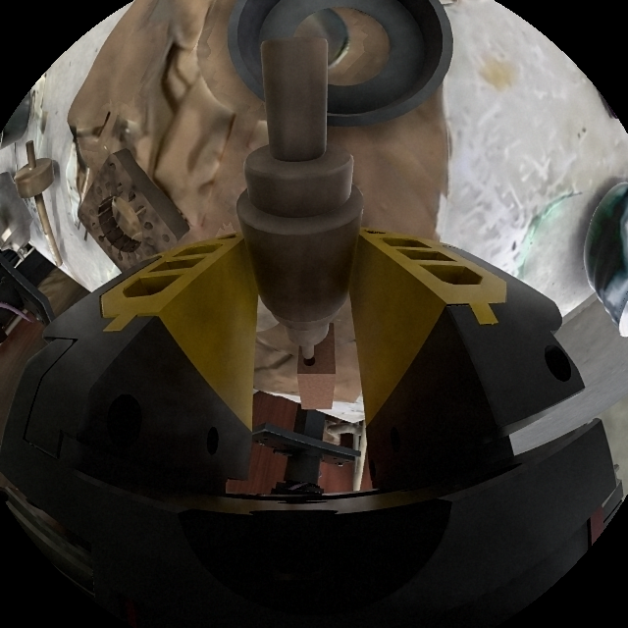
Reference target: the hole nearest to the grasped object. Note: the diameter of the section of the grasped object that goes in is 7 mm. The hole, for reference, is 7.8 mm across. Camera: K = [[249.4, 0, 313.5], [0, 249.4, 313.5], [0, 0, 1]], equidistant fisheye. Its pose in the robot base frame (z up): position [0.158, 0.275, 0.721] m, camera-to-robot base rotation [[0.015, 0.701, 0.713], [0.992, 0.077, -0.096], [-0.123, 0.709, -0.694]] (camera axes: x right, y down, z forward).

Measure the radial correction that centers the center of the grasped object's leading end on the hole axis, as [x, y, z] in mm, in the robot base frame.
[0.0, 0.7, 1.4]
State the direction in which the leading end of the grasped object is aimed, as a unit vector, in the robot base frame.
[0.98, -0.04, -0.19]
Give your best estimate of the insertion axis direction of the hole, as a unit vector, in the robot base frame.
[1.00, 0.00, 0.00]
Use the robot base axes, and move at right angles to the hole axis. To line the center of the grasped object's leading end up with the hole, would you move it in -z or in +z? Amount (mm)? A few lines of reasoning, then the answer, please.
Move right ≈ 0.5 mm, along [0.00, 0.98, -0.18]
Move away from the camera ≈ -1.5 mm, along [0.00, -0.18, -0.98]
z: 0.5 × -0.18 + -1.5 × -0.98 = 1.4 mm
=> +z, 1.4 mm
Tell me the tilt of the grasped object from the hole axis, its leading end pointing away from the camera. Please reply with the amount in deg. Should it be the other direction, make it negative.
11
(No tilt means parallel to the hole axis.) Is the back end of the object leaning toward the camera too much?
Yes
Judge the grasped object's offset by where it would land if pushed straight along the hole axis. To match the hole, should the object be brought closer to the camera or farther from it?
Closer
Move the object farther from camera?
No
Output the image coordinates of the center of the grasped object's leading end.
(308, 353)
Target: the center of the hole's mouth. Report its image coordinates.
(309, 360)
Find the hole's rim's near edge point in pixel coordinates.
(309, 366)
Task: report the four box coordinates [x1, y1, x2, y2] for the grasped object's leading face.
[302, 348, 313, 359]
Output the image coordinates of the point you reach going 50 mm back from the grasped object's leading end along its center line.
(305, 306)
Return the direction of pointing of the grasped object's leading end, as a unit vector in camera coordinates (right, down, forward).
[0.00, 0.55, 0.84]
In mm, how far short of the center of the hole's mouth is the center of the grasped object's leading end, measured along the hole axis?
5.2 mm
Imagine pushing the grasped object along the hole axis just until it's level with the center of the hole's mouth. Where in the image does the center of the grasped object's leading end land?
(308, 358)
